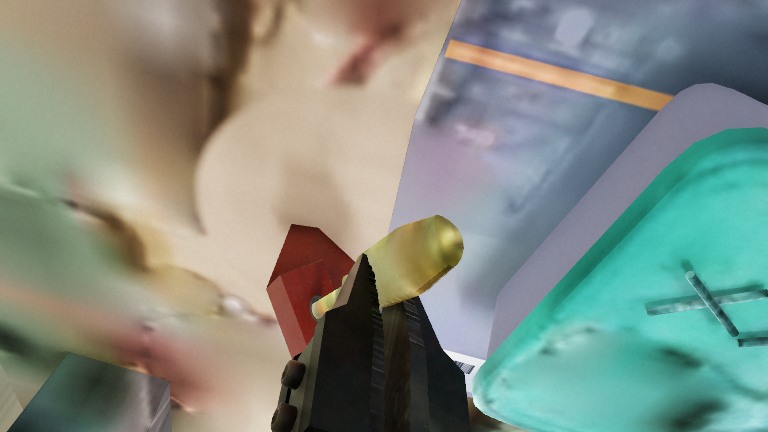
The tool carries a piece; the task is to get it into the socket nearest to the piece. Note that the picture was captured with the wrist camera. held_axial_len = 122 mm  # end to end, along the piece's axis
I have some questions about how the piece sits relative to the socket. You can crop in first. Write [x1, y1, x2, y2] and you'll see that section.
[260, 260, 360, 360]
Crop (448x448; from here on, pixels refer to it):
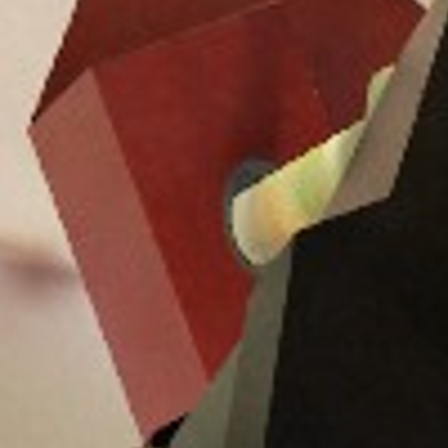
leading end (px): (251, 228)
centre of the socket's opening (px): (269, 221)
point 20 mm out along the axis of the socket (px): (322, 199)
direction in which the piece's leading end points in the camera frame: [-0.34, 0.27, 0.90]
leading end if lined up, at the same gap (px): (273, 220)
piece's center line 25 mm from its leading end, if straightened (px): (317, 200)
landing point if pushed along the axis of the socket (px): (247, 230)
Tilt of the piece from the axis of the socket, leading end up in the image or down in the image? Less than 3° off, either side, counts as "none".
none
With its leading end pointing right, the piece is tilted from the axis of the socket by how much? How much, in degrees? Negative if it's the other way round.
-1
